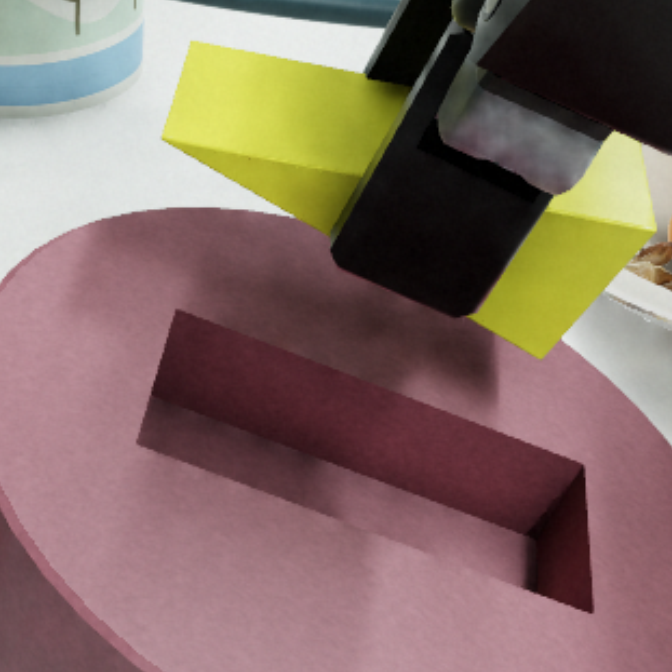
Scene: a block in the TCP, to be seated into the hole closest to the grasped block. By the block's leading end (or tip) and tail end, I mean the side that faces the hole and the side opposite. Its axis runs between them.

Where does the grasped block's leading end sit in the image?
[361, 199]
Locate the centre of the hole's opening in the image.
[376, 455]
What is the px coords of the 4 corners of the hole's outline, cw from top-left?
[176, 308], [585, 464], [593, 615], [133, 444]
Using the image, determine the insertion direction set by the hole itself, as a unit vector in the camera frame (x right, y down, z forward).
[-0.36, 0.76, 0.55]
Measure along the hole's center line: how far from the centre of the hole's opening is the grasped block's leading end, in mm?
16.9 mm
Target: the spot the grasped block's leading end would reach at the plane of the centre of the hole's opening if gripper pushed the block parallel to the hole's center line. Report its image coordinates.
[317, 291]
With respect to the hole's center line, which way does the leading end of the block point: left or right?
Left
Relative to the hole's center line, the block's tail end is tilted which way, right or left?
Right
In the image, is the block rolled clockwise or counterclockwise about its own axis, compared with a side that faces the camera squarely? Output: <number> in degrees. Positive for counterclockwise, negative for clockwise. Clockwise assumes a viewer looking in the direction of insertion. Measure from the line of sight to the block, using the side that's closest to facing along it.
15.0
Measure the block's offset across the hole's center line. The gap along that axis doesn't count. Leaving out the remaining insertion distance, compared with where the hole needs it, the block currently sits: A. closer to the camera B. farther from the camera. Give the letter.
B
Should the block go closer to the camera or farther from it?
Closer
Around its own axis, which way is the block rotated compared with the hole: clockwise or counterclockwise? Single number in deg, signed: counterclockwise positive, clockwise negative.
1.6
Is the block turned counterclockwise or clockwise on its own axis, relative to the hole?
Counterclockwise
